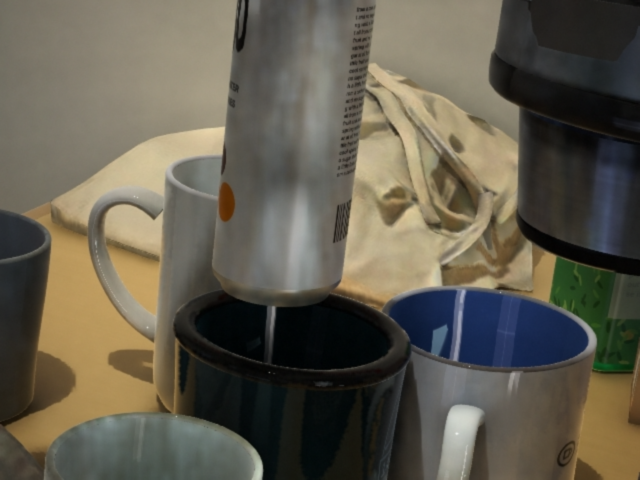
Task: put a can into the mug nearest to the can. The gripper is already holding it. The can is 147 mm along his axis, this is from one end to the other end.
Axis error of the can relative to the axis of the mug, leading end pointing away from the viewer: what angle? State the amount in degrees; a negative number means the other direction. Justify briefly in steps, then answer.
Leading end at [275, 288]
50 mm back along its center line: [285, 173]
If it were straight, that would be at [288, 174]
The difference has a component of 0.6 px away from the viewer
At about 0.65 px/mm, that's 0.6 / 0.65 = 0.9 mm
Its rear end leans asin(0.9 / 50) = 1° that way, so its leading end points toward the viewer
Answer: -1

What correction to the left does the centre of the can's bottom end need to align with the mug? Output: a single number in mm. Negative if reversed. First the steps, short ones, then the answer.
Leading end at [275, 288], mug at [292, 328]
Gap along the axis ≈ 21.4 mm
Pushed straight in, it lands at [269, 336]
Its miss has a component of 21.5 px to the left
Scale that way ≈ 2.34 px/mm
Offset = 21.5 / 2.34 = 9.2 mm
Answer: -9.2

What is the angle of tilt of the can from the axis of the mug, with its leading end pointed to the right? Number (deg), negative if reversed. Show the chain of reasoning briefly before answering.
Leading end at [275, 288]
50 mm back along its center line: [285, 173]
If it were straight, that would be at [288, 174]
The difference has a component of 3.3 px to the left
At about 2.45 px/mm, that's 3.3 / 2.45 = 1.3 mm
Its rear end leans asin(1.3 / 50) = 1° that way, so its leading end points to the right
Answer: 1

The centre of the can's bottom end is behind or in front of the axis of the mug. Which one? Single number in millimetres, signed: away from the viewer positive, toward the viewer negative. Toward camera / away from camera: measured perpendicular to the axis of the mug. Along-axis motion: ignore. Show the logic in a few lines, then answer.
Leading end at [275, 288], mug at [292, 328]
Gap along the axis ≈ 21.4 mm
Pushed straight in, it lands at [269, 336]
Its miss has a component of 10.5 px toward the viewer
Scale that way ≈ 0.87 px/mm
Offset = 10.5 / 0.87 = 12.1 mm
Answer: -12.1

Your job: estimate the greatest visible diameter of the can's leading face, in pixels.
110 px

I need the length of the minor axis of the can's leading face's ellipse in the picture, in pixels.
35 px

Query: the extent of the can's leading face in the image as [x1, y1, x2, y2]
[220, 271, 330, 307]

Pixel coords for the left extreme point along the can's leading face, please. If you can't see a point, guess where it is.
[220, 284]

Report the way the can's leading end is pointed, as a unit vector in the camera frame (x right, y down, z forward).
[-0.09, 0.95, 0.29]
